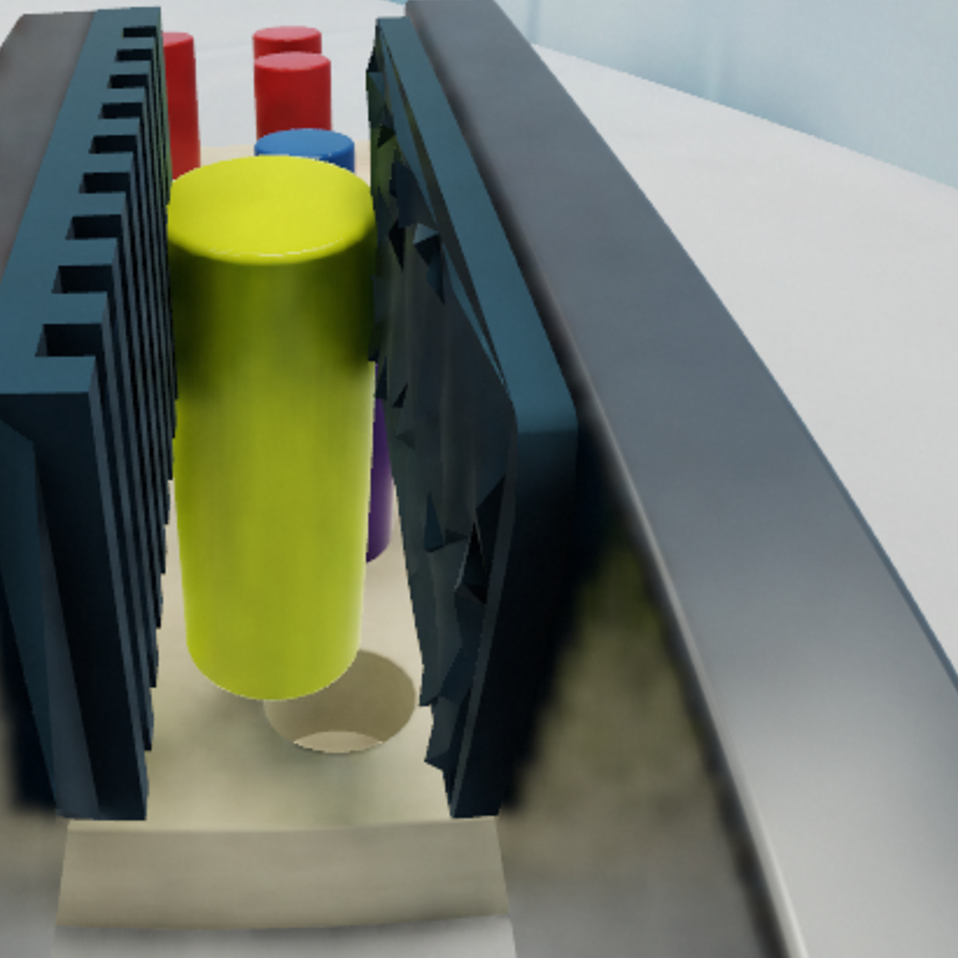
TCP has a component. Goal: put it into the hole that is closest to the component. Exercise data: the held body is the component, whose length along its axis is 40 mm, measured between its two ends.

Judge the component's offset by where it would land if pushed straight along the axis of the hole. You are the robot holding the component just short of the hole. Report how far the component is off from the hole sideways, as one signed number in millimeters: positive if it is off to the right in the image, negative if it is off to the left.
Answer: -6 mm

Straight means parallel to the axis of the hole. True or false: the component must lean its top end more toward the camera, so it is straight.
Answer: False

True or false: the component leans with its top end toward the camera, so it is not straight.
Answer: True

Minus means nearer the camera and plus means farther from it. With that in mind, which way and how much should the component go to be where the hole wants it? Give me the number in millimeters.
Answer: +5 mm
